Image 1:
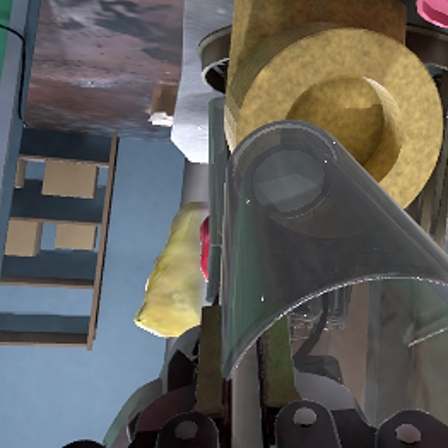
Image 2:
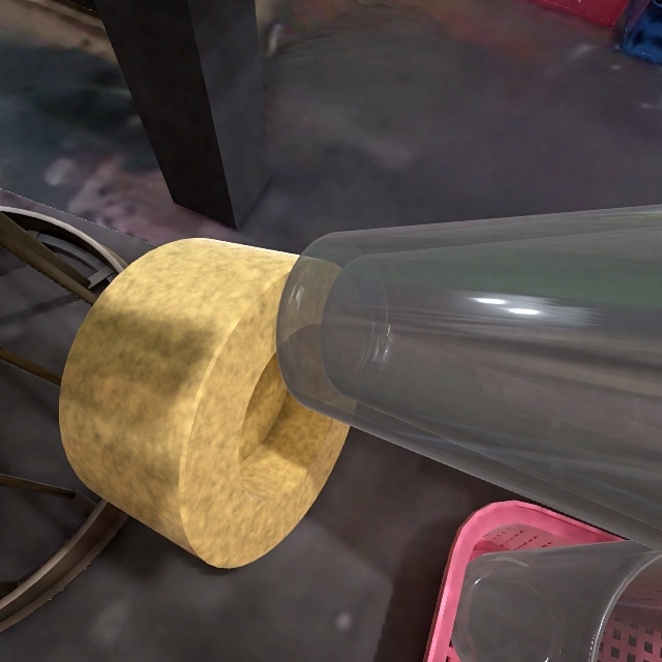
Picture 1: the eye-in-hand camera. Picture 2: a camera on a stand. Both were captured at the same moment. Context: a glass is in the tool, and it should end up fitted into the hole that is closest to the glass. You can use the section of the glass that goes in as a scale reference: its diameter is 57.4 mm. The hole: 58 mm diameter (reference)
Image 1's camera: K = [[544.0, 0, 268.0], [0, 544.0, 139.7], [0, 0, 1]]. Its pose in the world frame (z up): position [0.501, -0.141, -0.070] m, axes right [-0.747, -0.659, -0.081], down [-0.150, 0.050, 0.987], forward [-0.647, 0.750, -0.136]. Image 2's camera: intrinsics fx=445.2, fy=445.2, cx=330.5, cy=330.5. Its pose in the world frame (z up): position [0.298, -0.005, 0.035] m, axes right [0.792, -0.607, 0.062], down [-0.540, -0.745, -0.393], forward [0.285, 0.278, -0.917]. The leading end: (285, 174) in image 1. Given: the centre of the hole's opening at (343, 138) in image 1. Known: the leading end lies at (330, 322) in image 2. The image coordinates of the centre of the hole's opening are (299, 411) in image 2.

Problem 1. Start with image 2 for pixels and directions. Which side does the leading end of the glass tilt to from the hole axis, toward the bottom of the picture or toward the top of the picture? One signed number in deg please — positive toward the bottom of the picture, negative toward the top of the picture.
3.9
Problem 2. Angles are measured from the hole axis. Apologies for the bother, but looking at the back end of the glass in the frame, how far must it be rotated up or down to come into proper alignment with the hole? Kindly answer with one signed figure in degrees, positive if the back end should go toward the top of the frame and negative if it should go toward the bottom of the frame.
-3.9°
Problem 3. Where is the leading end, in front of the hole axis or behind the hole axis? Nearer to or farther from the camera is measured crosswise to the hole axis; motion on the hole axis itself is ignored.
In front
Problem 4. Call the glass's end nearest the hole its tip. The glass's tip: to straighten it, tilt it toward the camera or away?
Toward, by 6.9°.
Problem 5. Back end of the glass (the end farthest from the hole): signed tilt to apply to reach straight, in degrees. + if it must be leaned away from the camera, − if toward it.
6.9°
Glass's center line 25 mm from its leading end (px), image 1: (296, 202)
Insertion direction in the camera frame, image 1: [-0.19, -0.26, 0.95]
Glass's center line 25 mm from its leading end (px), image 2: (406, 333)
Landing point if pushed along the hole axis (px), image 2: (315, 318)
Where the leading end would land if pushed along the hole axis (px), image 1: (283, 170)
